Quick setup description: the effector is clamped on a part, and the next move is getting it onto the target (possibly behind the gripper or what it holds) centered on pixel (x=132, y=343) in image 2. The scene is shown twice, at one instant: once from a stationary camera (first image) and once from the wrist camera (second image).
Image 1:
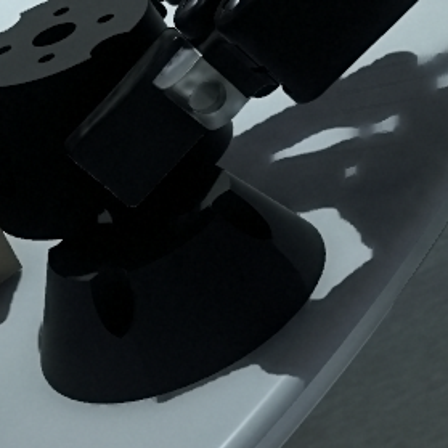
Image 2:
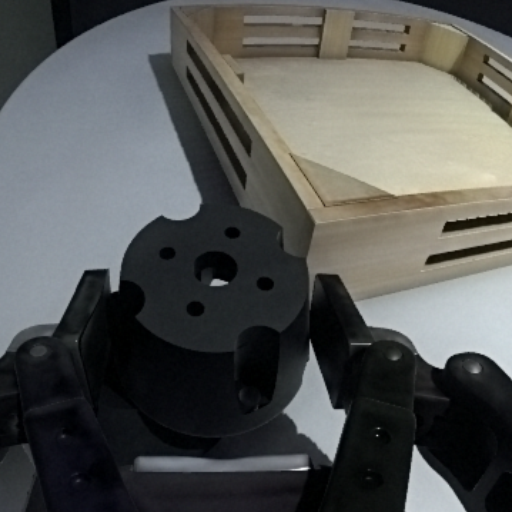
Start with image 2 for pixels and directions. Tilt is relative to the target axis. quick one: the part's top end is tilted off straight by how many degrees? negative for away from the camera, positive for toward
+3.3°
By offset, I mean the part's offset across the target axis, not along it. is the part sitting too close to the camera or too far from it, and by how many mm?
too close to the camera, 5 mm
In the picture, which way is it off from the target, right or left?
right
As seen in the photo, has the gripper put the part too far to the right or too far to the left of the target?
It has put it too far to the right.
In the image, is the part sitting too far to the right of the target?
Yes
